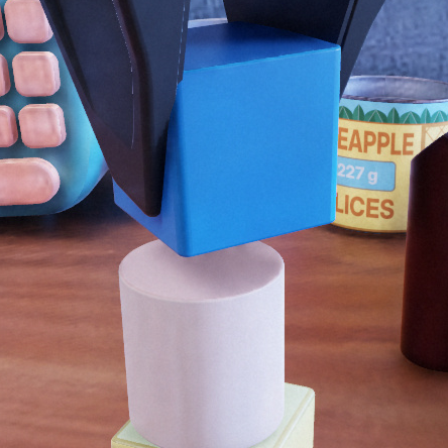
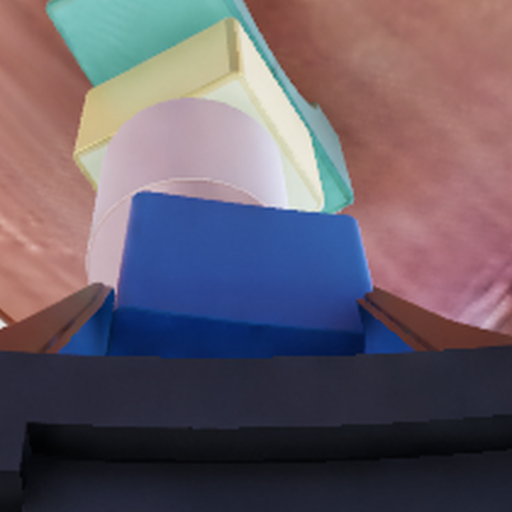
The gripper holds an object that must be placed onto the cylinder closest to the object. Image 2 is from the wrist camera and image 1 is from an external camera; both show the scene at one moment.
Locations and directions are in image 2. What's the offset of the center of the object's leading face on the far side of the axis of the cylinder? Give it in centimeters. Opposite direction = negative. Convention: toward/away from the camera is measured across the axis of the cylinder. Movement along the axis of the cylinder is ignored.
-0.04
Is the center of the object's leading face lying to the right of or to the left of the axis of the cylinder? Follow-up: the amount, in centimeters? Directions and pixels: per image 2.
right, 0.50 cm
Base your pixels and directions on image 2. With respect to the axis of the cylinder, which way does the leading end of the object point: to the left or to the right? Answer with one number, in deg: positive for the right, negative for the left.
1
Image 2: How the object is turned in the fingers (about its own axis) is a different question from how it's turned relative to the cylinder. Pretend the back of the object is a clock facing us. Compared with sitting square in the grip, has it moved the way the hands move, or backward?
It has moved the way the hands move, 9°.
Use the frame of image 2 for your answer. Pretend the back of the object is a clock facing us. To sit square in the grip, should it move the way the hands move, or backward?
It should move backward, 9°.
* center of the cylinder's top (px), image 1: (200, 263)
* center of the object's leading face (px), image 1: (221, 211)
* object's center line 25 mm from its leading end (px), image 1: (217, 67)
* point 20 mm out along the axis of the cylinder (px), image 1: (196, 152)
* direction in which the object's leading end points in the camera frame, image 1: [0.05, 0.91, 0.41]
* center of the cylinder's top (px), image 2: (191, 269)
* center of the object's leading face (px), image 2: (229, 295)
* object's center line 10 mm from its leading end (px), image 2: (230, 336)
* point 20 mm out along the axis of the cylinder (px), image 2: (190, 346)
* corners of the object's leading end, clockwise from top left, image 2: (132, 187), (360, 214), (319, 391), (104, 366)
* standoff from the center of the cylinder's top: 0.81 cm
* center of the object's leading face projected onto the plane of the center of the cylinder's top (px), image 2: (228, 266)
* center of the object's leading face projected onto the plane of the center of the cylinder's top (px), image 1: (222, 255)
